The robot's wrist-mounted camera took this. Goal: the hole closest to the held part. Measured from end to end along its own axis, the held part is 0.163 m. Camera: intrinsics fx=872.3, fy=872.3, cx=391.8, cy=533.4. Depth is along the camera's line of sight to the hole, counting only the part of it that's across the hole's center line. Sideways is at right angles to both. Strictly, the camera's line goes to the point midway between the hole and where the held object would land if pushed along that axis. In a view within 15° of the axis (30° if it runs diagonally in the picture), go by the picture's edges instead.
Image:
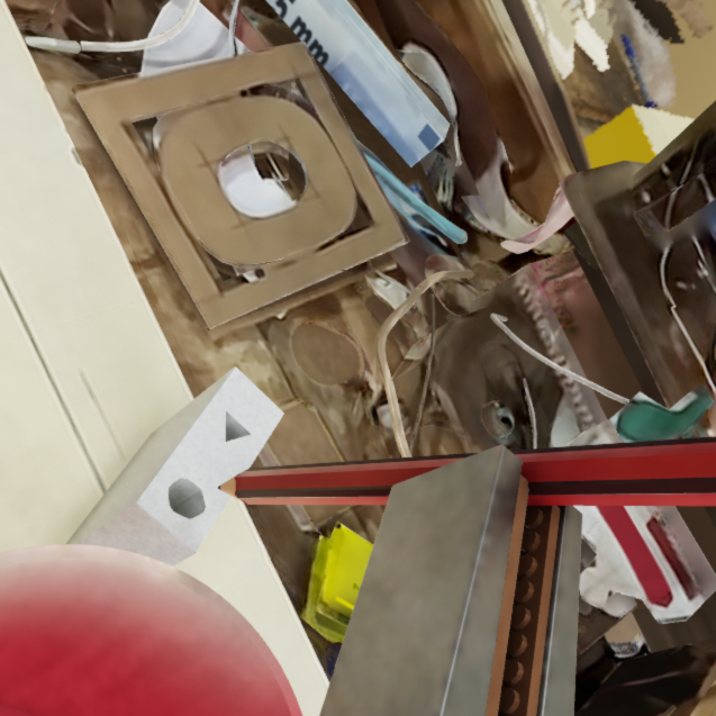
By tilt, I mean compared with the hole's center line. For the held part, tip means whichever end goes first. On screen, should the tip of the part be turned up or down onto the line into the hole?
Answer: down
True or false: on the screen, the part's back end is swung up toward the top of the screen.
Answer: False
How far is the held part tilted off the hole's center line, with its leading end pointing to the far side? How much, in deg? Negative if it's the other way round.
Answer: 16.2
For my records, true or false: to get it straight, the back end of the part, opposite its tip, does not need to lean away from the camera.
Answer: False
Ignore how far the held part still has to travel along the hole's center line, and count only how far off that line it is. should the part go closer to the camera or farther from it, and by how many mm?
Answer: farther from the camera, 3.5 mm
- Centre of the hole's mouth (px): [186, 498]
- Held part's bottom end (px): [218, 487]
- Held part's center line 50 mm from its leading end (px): [335, 483]
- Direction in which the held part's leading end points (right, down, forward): [-0.61, -0.03, 0.80]
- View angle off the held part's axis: 26.0°
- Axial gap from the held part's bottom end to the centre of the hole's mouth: 17.3 mm
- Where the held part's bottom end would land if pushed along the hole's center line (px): [181, 511]
